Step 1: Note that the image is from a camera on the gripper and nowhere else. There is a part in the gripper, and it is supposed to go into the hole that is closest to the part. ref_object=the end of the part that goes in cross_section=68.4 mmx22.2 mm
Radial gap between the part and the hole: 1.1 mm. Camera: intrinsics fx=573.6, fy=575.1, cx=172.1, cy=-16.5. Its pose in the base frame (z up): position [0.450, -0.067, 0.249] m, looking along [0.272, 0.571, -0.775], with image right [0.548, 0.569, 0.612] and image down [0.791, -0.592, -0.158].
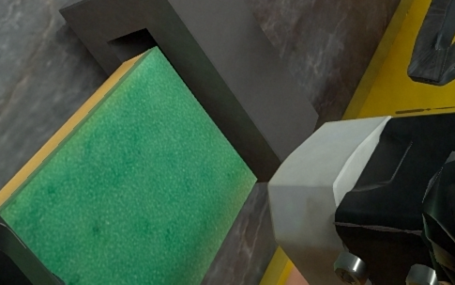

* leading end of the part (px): (190, 118)
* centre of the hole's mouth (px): (173, 99)
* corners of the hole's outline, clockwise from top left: (105, 41), (146, 27), (240, 157), (197, 162)
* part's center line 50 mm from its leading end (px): (120, 214)
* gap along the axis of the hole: 4.7 mm
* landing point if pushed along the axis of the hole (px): (195, 110)
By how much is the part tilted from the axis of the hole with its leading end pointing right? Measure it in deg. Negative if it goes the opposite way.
5
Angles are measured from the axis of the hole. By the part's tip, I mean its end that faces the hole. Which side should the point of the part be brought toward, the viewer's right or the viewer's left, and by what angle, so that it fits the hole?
The viewer's left, 5°
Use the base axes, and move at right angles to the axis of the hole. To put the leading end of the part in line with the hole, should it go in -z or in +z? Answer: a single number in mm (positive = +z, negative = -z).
-6.6
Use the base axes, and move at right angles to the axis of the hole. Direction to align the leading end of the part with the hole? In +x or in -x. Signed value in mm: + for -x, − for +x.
7.4
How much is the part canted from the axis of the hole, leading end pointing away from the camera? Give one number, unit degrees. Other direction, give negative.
0
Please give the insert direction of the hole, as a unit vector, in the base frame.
[0.00, 0.98, -0.21]
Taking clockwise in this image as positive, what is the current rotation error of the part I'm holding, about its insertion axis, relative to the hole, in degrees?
-7°
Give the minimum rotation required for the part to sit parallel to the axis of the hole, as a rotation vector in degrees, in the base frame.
[-3, 1, 5]
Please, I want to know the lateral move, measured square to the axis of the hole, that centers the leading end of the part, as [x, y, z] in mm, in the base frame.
[-7.4, -1.4, -6.6]
